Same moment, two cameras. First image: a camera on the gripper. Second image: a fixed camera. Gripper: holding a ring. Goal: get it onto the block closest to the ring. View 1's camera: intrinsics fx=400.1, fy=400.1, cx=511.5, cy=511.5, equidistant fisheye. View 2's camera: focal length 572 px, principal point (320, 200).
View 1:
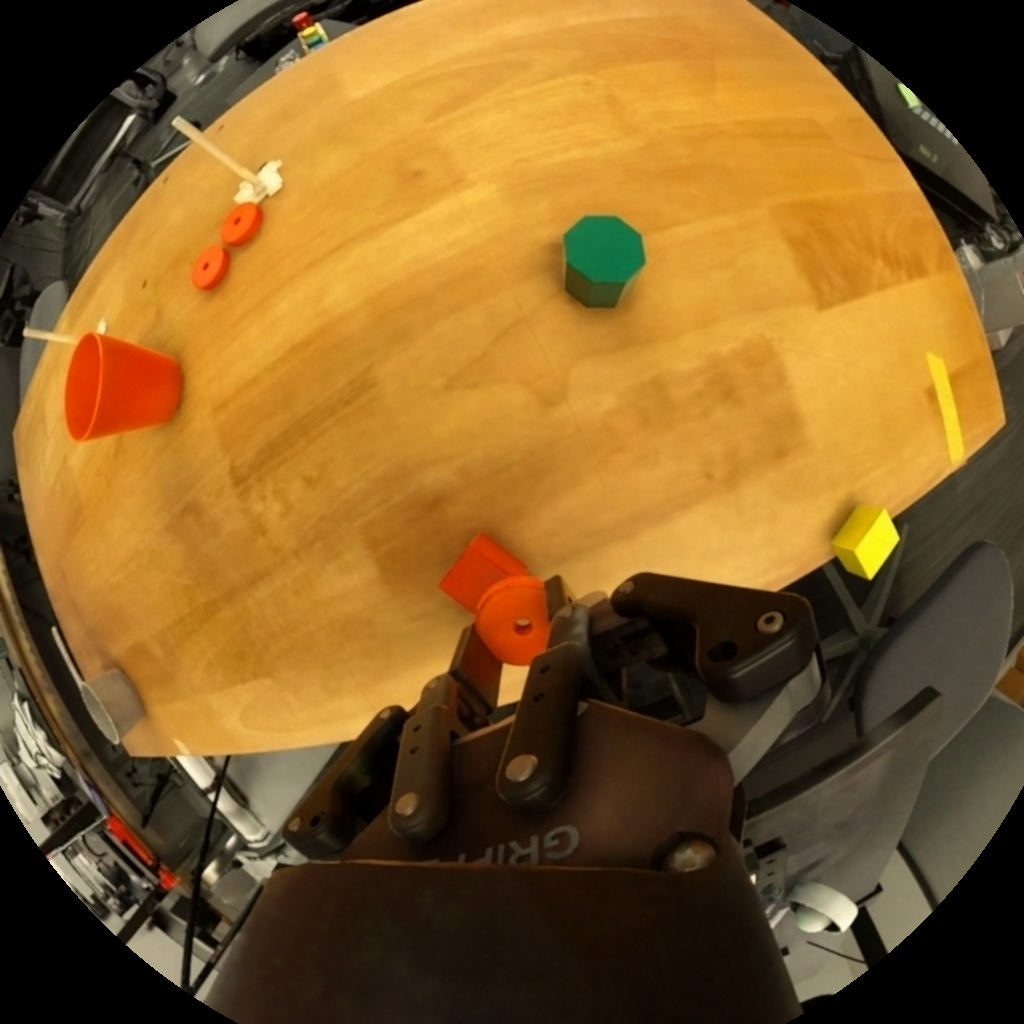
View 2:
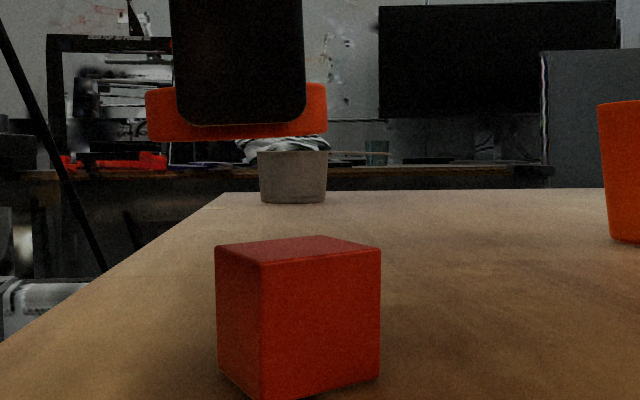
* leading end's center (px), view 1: (521, 617)
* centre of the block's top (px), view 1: (479, 587)
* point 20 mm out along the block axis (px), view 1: (471, 603)
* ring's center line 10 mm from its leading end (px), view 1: (521, 628)
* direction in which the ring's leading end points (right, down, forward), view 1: [0.03, -0.18, 0.98]
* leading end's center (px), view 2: (240, 137)
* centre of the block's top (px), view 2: (295, 245)
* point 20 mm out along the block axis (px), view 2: (294, 165)
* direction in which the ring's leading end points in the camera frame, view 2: [0.05, 0.99, 0.14]
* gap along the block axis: 26.3 mm
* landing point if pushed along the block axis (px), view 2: (242, 261)
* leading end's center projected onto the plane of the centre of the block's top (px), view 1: (526, 594)
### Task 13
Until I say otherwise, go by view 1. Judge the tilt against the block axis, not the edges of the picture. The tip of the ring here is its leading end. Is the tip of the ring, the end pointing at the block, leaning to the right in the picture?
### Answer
No
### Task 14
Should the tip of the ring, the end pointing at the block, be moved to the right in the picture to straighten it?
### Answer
Yes
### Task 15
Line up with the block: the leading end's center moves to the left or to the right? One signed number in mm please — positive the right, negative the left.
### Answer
-22.1
